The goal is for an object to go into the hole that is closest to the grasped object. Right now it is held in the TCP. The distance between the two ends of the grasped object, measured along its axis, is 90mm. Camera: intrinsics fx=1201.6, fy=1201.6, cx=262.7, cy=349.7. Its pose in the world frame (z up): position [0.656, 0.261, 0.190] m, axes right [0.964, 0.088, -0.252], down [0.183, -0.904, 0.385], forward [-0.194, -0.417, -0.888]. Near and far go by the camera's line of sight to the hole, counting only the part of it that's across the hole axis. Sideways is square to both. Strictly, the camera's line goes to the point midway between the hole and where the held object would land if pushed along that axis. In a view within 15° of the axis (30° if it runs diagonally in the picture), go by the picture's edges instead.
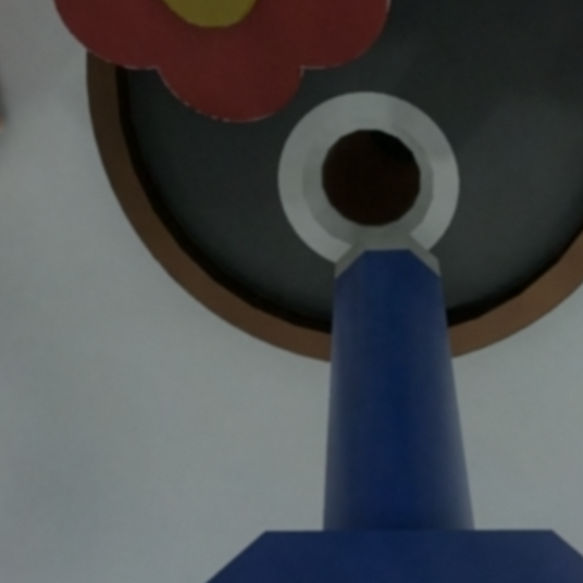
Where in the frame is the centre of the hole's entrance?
[366, 183]

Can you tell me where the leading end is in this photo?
[386, 268]

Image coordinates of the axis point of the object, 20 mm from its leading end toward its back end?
[390, 362]

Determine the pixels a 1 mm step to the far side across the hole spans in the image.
8.0

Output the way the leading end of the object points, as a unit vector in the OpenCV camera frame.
[0.07, -0.47, 0.88]

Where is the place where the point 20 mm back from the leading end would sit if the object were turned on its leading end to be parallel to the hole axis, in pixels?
[349, 343]

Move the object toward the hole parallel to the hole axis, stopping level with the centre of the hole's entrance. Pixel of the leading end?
[420, 199]

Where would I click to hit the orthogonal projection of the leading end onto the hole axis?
[323, 248]

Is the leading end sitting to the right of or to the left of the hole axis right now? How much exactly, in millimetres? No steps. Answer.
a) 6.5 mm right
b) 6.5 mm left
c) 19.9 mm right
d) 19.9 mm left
a

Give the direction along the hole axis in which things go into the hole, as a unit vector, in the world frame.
[0.00, 0.00, -1.00]

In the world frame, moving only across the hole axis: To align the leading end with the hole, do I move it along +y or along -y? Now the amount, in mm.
0.9 mm +y

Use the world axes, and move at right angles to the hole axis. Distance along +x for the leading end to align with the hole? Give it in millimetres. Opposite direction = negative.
-6.6

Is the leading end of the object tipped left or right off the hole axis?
Left

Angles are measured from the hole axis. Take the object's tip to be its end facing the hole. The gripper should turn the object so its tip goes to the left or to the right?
So the tip goes to the right.

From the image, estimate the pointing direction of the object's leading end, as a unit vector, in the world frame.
[-0.19, 0.06, -0.98]
